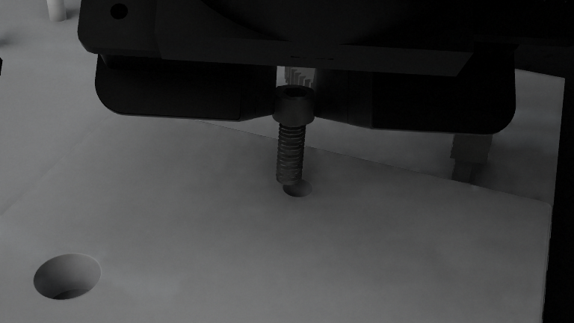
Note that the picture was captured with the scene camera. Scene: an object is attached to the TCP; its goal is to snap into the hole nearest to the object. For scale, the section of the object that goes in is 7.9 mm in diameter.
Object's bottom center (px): [288, 178]
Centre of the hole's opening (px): [297, 187]
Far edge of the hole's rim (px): [298, 178]
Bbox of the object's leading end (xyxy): [275, 172, 301, 185]
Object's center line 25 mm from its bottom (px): [294, 102]
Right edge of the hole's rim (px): [312, 188]
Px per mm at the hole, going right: 3.2
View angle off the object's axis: 62°
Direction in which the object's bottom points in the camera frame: [-0.06, 0.89, 0.46]
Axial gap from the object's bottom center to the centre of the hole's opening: 4 mm
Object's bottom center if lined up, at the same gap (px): [298, 175]
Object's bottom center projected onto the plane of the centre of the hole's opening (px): [288, 190]
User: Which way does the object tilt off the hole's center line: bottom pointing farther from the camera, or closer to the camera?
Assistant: Closer
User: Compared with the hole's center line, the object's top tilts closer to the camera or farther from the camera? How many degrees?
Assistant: Farther, 9°
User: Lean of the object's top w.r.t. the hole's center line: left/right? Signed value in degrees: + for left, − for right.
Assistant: -1
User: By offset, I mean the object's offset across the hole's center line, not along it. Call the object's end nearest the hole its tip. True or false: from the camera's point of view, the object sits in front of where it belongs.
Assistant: True
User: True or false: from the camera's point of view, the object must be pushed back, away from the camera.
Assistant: True
